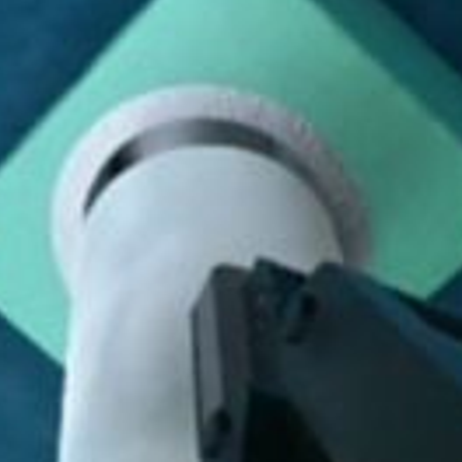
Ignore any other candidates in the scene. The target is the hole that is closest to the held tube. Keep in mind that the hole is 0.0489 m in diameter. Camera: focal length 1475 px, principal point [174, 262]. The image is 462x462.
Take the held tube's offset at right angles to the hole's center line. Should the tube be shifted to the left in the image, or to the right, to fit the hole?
It should be shifted to the left.

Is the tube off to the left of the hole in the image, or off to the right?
It's off to the right.

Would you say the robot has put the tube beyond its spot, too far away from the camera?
No

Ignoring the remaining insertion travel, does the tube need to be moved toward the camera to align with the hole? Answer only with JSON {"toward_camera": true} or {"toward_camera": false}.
{"toward_camera": false}

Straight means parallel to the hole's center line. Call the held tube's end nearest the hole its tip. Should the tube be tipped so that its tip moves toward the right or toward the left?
Its tip should move toward the right.

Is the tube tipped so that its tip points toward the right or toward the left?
Its tip points toward the left.
